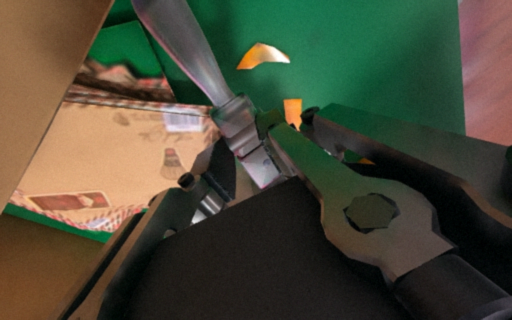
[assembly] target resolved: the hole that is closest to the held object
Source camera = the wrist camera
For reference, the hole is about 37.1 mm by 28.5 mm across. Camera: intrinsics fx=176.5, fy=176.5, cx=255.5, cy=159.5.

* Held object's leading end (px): (272, 172)
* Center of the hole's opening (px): (274, 170)
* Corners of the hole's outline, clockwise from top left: (253, 170), (289, 150), (300, 170), (258, 192)
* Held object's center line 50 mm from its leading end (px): (239, 122)
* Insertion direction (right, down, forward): [0.49, 0.67, 0.55]
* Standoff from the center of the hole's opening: 1.6 mm
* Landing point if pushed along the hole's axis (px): (273, 173)
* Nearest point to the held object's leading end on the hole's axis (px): (273, 169)
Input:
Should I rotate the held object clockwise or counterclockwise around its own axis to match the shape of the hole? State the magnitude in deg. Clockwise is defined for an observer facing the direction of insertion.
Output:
Clockwise, 12°
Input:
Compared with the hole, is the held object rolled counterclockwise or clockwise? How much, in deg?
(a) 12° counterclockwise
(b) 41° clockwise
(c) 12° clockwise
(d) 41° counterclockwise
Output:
a
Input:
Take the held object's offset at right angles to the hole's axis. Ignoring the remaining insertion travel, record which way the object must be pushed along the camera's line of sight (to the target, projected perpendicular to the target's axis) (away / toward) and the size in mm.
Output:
Away, 2.2 mm
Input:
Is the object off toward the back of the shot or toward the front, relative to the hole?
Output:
Toward the front
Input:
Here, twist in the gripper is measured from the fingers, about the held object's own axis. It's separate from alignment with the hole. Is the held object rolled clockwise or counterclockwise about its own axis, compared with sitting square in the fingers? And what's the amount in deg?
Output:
Counterclockwise, 14°
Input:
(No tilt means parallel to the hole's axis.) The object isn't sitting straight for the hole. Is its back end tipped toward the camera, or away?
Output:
Away
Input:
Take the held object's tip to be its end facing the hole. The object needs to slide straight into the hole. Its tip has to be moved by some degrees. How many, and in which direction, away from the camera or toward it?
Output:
3 degrees, away from the camera.
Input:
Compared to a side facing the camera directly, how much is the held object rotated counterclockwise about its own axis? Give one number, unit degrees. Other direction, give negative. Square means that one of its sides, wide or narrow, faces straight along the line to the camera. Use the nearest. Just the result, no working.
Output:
3
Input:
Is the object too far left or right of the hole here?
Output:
left
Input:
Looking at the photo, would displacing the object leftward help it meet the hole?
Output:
No
